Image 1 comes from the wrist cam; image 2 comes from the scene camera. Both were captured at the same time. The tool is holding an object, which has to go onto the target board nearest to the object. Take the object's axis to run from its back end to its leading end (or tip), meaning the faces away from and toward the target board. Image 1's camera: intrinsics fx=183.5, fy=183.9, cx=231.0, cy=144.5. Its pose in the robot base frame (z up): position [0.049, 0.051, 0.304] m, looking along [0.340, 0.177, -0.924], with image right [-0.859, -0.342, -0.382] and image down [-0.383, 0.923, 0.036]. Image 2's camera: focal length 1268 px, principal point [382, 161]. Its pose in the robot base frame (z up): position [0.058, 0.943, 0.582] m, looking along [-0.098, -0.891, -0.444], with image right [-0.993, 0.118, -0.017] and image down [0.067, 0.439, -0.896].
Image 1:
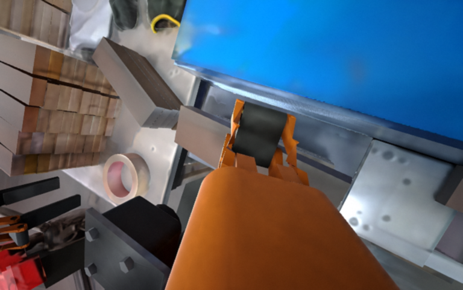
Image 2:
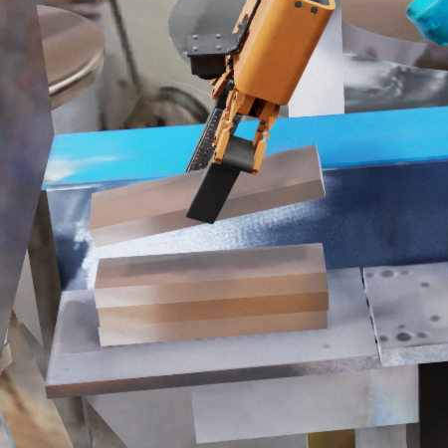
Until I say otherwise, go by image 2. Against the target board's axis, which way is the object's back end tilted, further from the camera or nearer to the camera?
Nearer
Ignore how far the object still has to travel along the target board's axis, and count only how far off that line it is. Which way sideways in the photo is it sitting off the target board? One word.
right
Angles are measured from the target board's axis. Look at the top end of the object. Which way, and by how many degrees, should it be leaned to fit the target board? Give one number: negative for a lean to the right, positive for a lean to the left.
-10.7°
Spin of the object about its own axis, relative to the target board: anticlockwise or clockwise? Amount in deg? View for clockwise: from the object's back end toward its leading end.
Anticlockwise, 0.2°
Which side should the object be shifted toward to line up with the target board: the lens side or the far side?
the lens side
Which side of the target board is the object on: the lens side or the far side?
the far side
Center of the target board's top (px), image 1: [255, 152]
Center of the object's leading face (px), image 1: [245, 153]
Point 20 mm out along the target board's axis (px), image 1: [250, 153]
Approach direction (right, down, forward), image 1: [0.38, -0.04, 0.92]
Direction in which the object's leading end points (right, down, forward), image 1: [0.58, -0.12, 0.81]
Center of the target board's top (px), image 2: [211, 265]
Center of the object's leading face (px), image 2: [210, 203]
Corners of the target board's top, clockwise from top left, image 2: [98, 258], [322, 242], [326, 272], [93, 289]
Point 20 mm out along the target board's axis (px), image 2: [209, 242]
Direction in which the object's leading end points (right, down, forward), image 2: [0.17, 0.79, 0.59]
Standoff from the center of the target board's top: 51.5 mm
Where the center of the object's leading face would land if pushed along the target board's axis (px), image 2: [215, 262]
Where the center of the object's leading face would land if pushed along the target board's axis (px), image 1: [258, 150]
